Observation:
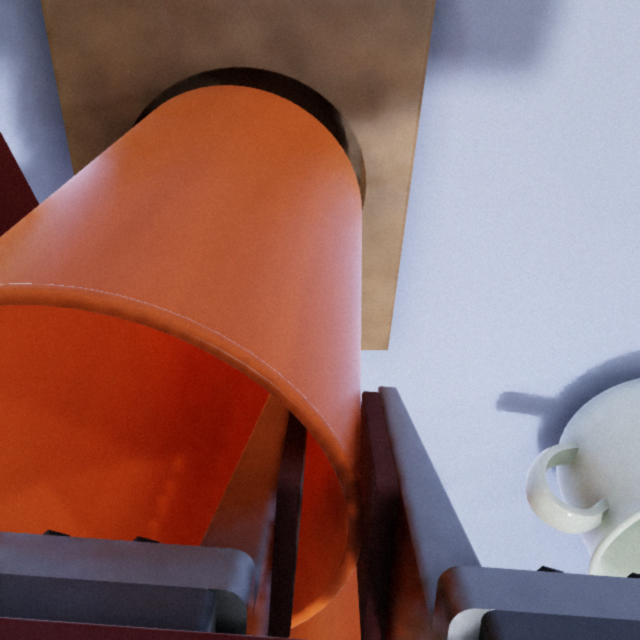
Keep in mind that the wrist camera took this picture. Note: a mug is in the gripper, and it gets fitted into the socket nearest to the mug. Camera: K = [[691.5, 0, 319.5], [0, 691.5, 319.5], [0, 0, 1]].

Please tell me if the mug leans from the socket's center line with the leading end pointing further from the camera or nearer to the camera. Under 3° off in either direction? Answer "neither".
neither

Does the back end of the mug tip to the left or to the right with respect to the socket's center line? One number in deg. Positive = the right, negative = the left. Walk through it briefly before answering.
Leading end at [240, 206]
50 mm back along its center line: [194, 308]
If it were straight, that would be at [233, 315]
The difference has a component of 39.3 px to the left
At about 4.55 px/mm, that's 39.3 / 4.55 = 8.6 mm
Its back end leans asin(8.6 / 50) = 10° that way, so its leading end points to the right
Final answer: -10

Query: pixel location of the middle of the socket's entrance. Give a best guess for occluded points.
[245, 190]

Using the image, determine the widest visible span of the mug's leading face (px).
248 px

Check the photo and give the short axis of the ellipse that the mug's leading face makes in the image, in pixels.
214 px

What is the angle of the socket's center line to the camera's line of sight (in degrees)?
27°

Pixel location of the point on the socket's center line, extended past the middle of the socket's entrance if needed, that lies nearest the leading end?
[244, 207]

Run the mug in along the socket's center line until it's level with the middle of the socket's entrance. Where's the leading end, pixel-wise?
[241, 190]

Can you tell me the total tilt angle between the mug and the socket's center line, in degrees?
10°
